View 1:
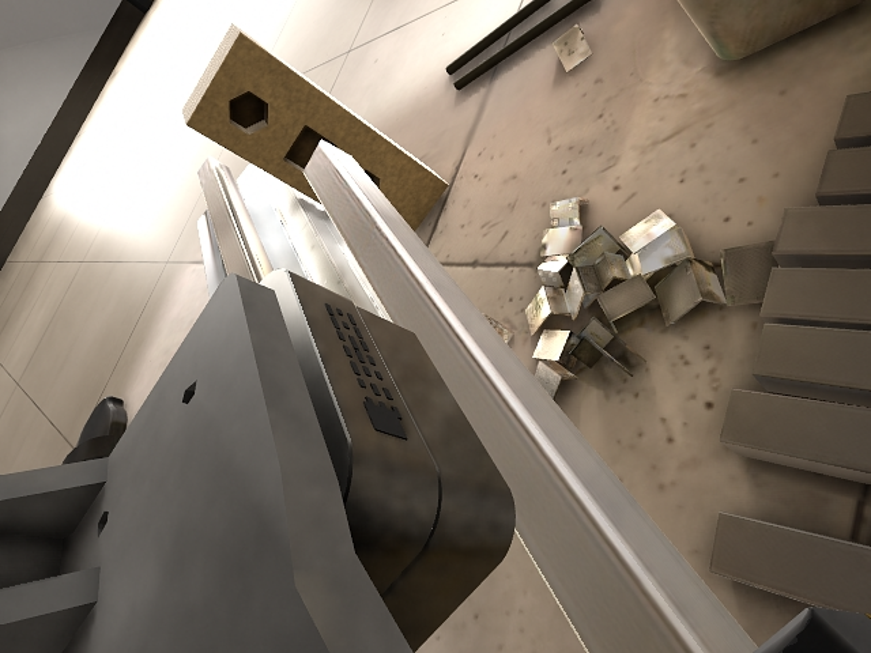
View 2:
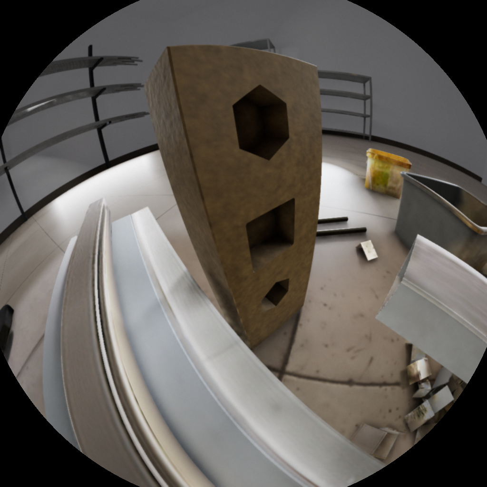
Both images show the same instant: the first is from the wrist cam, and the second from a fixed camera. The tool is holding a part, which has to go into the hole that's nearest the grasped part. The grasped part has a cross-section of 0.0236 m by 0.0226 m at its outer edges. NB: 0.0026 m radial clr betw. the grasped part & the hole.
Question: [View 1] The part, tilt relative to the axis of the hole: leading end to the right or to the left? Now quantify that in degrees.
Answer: 1.4° right
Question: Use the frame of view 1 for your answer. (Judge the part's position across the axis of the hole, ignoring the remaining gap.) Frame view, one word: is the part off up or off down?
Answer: up
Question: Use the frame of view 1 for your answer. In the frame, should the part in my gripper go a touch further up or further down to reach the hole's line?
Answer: down
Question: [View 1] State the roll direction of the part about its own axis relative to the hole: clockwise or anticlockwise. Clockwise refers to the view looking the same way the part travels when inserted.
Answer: anticlockwise
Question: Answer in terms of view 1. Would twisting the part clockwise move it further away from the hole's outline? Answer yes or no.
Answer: No
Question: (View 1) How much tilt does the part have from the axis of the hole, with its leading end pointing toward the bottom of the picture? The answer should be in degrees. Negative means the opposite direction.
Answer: 0.4
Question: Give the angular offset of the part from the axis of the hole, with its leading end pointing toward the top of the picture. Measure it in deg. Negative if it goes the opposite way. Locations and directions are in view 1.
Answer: -0.4
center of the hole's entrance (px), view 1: (310, 153)
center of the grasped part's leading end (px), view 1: (327, 164)
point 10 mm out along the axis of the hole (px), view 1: (314, 157)
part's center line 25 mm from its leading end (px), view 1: (337, 178)
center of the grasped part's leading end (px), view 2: (399, 277)
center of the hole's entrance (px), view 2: (274, 235)
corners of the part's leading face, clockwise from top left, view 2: (418, 233), (402, 280), (374, 318), (397, 275)
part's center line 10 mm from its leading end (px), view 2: (421, 291)
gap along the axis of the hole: 54 mm
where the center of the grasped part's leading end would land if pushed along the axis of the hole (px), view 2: (284, 215)
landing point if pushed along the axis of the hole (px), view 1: (307, 138)
